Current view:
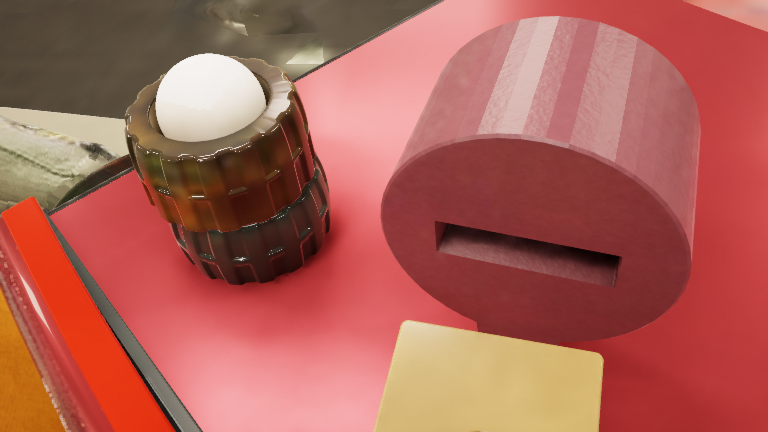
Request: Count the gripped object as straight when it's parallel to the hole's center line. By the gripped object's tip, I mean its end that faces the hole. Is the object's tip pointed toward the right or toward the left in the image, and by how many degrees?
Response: Toward the left, 5°
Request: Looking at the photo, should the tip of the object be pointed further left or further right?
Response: It should be pointed further right.
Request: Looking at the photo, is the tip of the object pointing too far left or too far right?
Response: It's pointing too far left.
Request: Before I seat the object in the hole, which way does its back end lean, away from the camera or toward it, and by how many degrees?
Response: Away from the camera, by 6 degrees.
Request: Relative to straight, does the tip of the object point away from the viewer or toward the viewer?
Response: toward
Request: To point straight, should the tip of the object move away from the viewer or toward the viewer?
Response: away
